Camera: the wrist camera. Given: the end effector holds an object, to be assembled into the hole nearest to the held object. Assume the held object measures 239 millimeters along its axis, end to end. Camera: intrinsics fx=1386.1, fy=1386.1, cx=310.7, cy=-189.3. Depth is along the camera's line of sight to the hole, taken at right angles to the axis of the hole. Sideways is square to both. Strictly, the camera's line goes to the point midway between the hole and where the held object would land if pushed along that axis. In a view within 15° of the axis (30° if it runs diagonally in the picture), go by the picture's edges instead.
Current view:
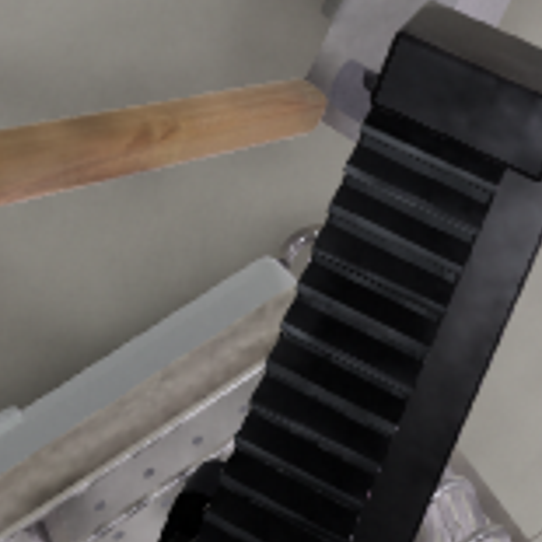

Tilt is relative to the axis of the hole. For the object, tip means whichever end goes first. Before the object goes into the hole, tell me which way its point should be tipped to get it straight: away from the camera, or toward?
Away
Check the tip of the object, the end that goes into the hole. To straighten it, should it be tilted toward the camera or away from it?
Away from it
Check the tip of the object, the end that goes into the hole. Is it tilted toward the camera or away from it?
Toward the camera
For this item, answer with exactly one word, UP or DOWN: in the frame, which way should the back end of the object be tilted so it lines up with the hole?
DOWN
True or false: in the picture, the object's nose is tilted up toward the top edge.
False
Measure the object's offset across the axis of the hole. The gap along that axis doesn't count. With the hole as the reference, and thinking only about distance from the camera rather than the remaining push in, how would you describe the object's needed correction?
Closer to the camera
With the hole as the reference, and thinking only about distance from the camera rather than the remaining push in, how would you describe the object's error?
Further from the camera than the target
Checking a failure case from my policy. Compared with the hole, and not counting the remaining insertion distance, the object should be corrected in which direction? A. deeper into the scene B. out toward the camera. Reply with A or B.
B
